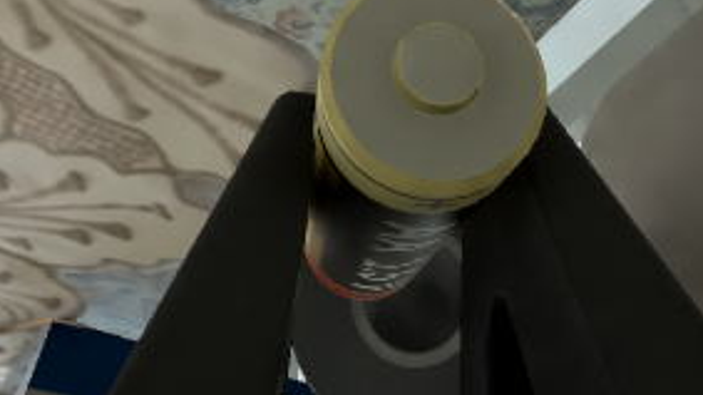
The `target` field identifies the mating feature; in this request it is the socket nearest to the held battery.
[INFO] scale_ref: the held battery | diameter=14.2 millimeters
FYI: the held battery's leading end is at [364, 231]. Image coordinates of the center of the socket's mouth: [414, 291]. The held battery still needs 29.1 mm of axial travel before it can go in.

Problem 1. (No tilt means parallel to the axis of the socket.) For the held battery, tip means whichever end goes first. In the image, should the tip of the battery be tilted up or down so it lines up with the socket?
down
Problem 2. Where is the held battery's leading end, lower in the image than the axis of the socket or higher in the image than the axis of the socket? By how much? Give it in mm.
0.4 mm higher
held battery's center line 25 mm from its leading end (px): [391, 173]
